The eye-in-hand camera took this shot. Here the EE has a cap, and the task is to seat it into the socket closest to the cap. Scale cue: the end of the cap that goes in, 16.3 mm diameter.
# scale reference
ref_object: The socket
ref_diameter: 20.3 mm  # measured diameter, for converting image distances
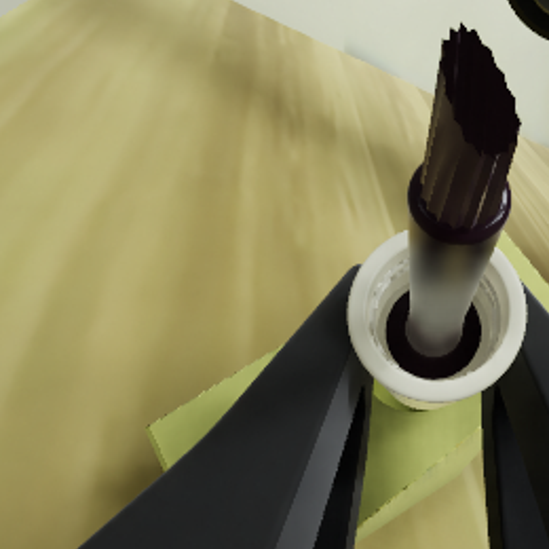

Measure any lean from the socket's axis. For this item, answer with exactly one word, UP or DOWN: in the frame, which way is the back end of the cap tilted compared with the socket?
DOWN
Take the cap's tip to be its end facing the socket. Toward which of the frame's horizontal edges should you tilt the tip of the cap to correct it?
Toward the bottom edge
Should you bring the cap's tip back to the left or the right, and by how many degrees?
The left, 3°
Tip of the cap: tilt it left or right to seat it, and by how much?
Left by 3°
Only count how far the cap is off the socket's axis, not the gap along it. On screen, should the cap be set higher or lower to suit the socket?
higher
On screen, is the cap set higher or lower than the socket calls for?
lower
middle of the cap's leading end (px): (427, 360)
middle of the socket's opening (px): (415, 354)
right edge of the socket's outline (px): (469, 356)
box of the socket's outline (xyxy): [360, 302, 469, 411]
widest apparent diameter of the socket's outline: 110 px
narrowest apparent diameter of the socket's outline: 108 px
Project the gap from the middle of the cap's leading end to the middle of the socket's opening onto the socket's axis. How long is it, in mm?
Hard to tell when looking along the axis: roughly 1 to 12 mm. A look from the side would settle it.
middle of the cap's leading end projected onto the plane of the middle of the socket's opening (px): (423, 370)
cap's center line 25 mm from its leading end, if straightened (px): (444, 315)
